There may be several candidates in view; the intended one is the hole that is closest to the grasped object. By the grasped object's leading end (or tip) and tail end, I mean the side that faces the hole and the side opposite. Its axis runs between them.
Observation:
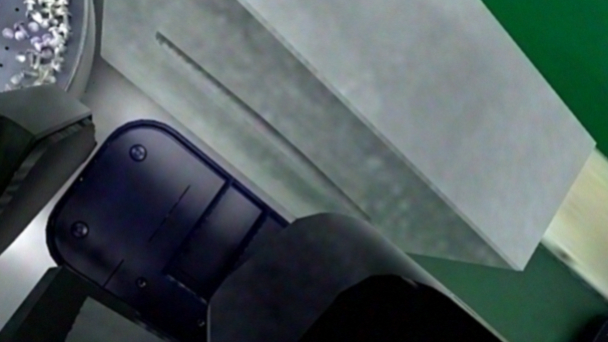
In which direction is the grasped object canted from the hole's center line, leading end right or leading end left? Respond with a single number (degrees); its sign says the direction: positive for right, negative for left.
0

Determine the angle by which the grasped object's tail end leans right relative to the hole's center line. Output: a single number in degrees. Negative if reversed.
0

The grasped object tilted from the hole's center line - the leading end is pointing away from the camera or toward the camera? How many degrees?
1 degree away

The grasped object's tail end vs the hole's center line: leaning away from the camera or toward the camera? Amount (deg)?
1 degree toward

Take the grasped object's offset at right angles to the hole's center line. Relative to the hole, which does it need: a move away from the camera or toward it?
toward

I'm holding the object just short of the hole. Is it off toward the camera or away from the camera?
It's off away from the camera.

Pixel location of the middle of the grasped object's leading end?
(250, 191)

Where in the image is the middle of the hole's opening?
(276, 138)

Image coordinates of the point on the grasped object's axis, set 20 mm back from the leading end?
(204, 257)

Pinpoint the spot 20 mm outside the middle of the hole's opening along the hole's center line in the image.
(228, 206)

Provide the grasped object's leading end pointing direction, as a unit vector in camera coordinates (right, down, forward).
[0.56, -0.81, 0.14]

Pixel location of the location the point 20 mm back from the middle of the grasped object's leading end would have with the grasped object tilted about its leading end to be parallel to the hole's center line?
(204, 256)

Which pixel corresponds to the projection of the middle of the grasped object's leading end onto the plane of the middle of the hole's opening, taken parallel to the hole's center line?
(278, 151)

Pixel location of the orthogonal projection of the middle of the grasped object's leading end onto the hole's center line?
(246, 180)
